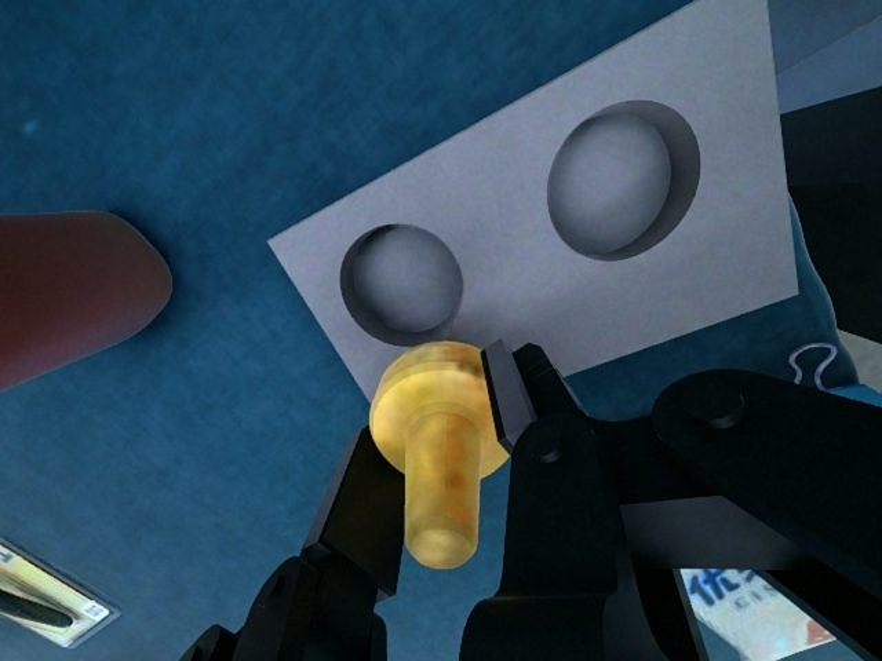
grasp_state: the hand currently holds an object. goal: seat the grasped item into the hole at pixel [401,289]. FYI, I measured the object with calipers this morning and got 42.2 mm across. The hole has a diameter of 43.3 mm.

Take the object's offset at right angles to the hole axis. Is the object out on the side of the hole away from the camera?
Yes
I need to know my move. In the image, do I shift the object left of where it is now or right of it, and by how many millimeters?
Left of it, 25 mm
